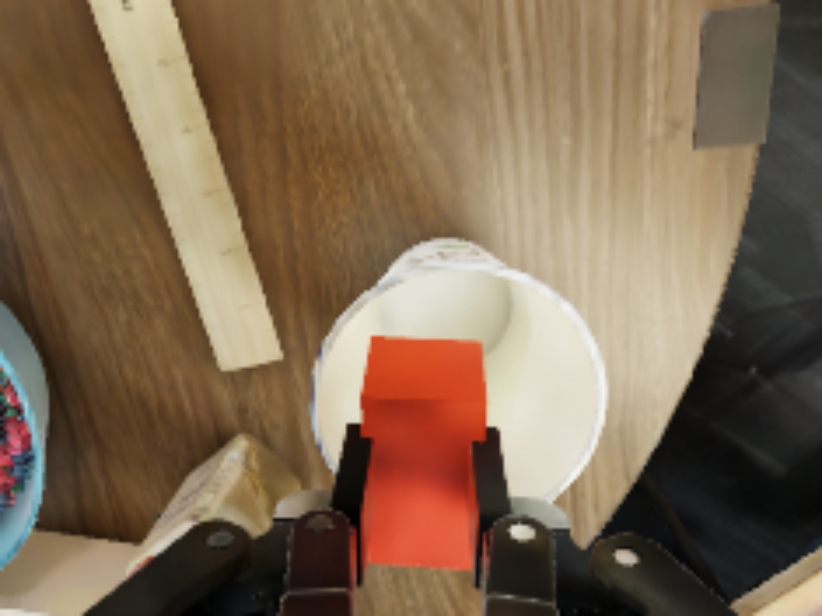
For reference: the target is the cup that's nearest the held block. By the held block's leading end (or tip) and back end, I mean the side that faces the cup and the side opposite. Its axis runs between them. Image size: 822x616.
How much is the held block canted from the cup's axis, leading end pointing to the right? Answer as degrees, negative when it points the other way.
2
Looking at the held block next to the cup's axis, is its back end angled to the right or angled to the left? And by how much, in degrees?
left, 2°
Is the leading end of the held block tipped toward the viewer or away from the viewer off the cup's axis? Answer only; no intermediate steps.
toward
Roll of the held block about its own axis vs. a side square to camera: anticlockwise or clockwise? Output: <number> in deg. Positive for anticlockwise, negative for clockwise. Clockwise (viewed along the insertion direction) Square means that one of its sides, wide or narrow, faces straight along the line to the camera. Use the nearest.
1
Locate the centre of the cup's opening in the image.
[456, 409]
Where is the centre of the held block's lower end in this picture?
[424, 423]
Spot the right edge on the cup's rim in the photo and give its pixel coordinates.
[599, 401]
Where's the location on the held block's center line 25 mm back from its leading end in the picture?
[422, 481]
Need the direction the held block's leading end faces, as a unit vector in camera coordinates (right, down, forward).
[0.07, -0.57, 0.82]
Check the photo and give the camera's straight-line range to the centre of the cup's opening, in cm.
20.9 cm
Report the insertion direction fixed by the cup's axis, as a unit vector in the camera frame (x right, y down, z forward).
[0.06, -0.40, 0.91]
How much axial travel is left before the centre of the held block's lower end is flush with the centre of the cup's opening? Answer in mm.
Unclear at this size: about 0 to 15 mm. A closer look would help.
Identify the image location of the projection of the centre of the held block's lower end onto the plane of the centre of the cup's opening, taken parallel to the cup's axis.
[424, 410]
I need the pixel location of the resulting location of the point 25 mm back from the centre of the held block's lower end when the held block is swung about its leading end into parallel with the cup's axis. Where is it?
[424, 466]
